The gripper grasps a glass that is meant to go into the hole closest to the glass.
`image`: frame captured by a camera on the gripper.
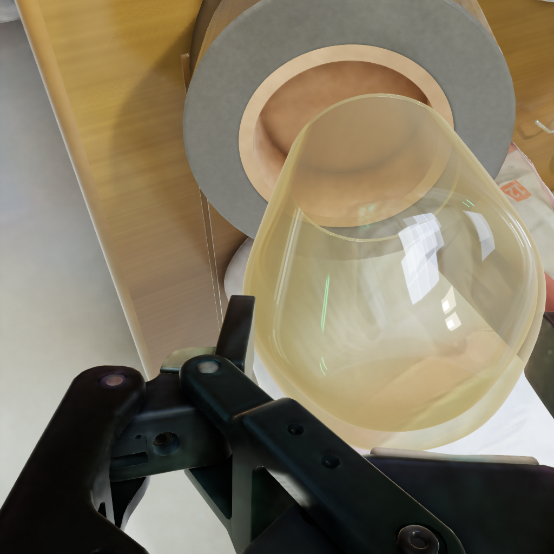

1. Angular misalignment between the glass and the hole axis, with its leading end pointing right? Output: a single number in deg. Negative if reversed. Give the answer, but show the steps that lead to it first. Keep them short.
Leading end at (371, 174)
50 mm back along its center line: (382, 256)
If it were straight, that would be at (380, 264)
The difference has a component of 2.1 px right
At about 3.01 px/mm, that's 2.1 / 3.01 = 0.7 mm
Its rear end leans asin(0.7 / 50) = 1° that way, so its leading end points left
So: -1
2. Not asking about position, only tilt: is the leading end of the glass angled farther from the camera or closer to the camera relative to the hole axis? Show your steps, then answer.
If it were straight, the glass would be seen about 37° from end-on
It's seen about 33° from end-on
Its rear end leans 37 - 33 = 4° closer to the camera, so its leading end points farther from the camera
So: Farther
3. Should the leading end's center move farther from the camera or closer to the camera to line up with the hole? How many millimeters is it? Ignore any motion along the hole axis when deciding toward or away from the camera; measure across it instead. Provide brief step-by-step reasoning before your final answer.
Leading end at (371, 174), hole at (344, 148)
Gap along the axis ≈ 36.0 mm
Pushed straight in, it lands at (366, 124)
Its miss has a component of 21.2 px closer to the camera
Scale that way ≈ 1.89 px/mm
Offset = 21.2 / 1.89 = 11.2 mm
So: 11.2 mm farther
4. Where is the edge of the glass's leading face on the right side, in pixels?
(460, 164)
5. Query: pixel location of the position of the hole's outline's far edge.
(350, 217)
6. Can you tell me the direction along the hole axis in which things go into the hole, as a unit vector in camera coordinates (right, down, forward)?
[0.05, -0.74, 0.67]
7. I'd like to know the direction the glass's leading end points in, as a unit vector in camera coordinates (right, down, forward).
[0.05, -0.69, 0.73]
